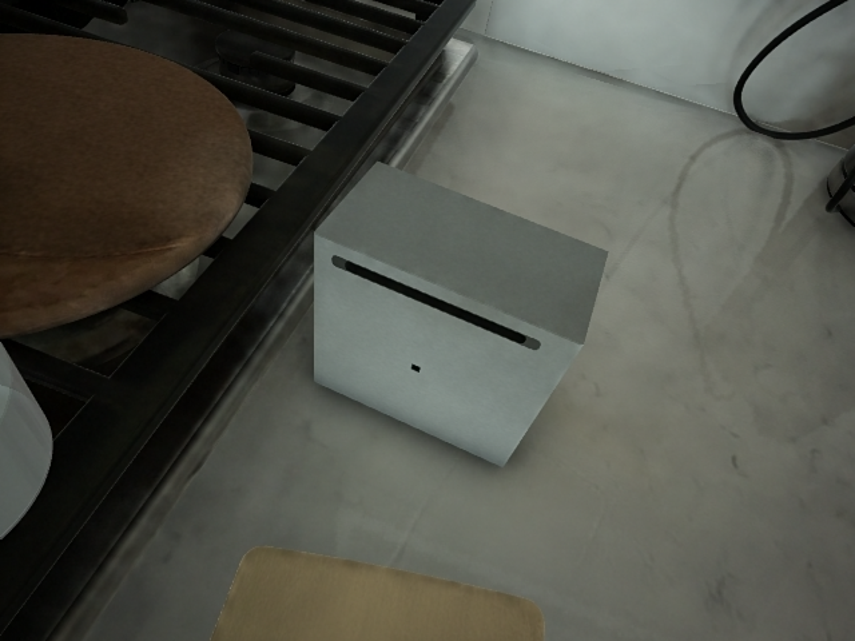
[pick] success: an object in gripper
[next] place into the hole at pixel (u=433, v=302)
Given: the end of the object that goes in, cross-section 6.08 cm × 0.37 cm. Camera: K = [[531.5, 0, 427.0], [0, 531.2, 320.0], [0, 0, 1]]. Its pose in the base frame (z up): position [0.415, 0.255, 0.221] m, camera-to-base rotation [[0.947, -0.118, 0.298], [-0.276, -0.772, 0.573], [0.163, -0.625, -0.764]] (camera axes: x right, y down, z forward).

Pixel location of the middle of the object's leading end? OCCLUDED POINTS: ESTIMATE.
[392, 567]
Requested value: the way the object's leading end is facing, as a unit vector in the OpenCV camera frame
[0.18, -0.80, 0.57]
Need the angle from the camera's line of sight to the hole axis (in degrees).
49
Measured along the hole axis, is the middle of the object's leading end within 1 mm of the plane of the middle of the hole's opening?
no
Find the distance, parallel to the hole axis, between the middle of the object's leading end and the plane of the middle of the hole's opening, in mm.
78.5 mm
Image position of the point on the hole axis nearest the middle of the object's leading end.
[299, 538]
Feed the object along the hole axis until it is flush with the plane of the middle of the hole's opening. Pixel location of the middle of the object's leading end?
[504, 305]
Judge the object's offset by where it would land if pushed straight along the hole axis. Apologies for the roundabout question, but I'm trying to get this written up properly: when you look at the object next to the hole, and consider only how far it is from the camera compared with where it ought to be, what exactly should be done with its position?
Move it farther from the camera
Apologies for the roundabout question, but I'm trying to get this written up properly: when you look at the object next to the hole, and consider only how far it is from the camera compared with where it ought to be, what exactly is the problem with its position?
It's too close to the camera
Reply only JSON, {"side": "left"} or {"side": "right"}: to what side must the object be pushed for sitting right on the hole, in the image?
{"side": "left"}
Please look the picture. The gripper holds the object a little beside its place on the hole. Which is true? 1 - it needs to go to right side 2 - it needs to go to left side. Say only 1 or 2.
2
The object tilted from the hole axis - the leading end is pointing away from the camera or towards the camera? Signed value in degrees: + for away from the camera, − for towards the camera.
-4
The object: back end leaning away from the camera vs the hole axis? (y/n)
yes
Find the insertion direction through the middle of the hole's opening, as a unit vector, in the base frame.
[0.62, 0.78, 0.00]
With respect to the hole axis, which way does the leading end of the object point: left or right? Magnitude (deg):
13 degrees left
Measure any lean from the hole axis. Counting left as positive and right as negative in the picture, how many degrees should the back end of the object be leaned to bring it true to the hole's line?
13°
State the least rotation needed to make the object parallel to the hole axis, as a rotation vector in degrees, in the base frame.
[-4, 3, -13]
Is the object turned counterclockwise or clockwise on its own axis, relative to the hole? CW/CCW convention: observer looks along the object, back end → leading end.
counterclockwise
